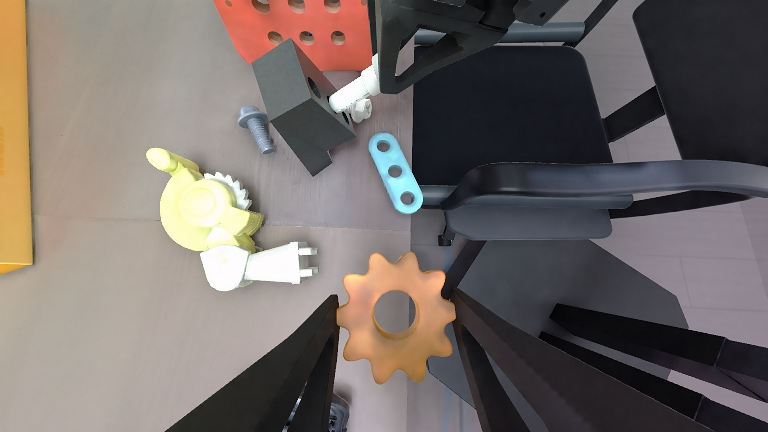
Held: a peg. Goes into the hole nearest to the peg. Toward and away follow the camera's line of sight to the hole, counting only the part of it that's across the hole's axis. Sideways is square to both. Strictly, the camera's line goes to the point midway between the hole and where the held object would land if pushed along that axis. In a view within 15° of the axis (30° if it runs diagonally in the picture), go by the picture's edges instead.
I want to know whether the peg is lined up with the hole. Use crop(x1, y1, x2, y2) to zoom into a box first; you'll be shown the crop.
crop(300, 60, 400, 160)
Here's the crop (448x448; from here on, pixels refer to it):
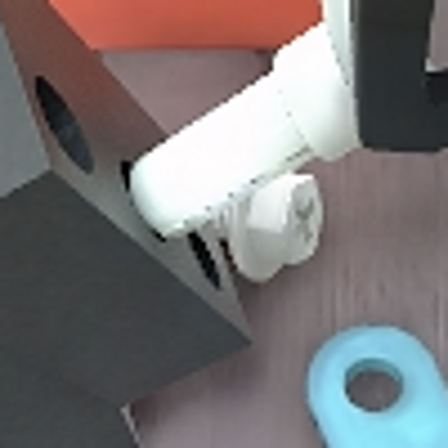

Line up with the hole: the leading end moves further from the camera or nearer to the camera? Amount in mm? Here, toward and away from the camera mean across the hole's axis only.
Unclear from this view: probably between 7 mm nearer and 7 mm further. A closer look or another angle would help.

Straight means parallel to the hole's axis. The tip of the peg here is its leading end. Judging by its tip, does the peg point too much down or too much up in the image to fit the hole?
down

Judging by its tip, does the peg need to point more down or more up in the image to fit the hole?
up

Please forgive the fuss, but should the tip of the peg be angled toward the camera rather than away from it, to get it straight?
Yes

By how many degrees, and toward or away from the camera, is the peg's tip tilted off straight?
13 degrees, away from the camera.

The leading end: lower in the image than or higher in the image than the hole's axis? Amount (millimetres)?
1 mm lower

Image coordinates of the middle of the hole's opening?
(144, 201)

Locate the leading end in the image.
(150, 204)

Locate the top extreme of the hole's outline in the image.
(122, 159)

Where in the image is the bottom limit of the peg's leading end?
(170, 239)

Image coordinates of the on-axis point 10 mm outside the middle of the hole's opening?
(189, 177)

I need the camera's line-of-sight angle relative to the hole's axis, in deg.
75

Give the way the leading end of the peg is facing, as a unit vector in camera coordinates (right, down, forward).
[-0.85, 0.25, 0.46]

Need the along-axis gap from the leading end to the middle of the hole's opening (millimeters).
2

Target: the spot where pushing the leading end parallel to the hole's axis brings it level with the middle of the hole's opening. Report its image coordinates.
(142, 209)

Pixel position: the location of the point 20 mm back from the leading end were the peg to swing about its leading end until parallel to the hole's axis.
(243, 155)

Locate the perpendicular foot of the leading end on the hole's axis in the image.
(152, 196)
